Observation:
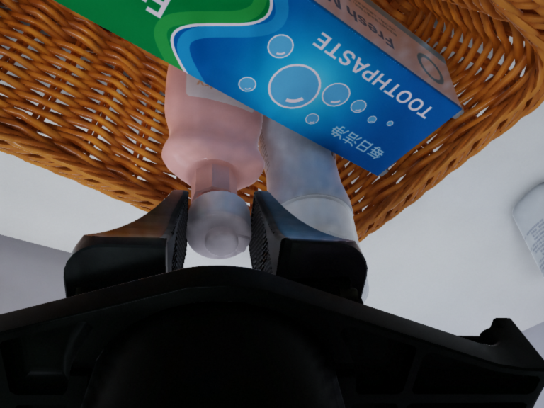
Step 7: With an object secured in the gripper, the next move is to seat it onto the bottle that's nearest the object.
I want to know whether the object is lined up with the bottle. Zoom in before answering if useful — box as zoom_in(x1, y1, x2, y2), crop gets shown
zoom_in(150, 150, 280, 280)
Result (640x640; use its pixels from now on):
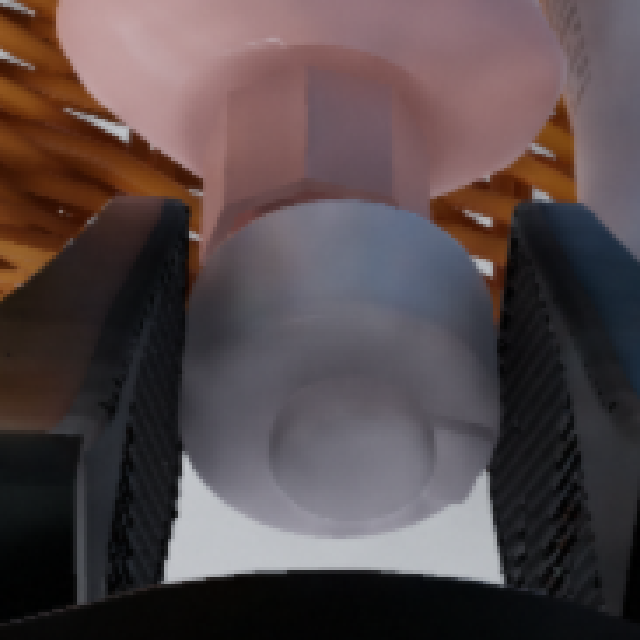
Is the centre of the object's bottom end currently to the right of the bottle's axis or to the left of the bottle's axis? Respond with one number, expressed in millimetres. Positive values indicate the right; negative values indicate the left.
2
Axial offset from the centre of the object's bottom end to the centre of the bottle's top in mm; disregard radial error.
10 mm
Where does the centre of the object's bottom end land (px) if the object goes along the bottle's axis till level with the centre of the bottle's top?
(341, 223)
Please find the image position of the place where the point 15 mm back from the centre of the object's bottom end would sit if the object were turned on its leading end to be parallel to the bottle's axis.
(342, 459)
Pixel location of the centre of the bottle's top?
(315, 256)
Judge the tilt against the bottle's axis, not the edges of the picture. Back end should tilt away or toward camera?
away
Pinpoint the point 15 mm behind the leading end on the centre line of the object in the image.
(340, 437)
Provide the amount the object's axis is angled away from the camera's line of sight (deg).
40 degrees
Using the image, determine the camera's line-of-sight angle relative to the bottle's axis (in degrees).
49 degrees
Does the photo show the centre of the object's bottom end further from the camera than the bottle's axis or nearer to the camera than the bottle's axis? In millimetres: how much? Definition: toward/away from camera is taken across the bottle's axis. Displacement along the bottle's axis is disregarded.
nearer, 4 mm
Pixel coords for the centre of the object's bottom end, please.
(341, 313)
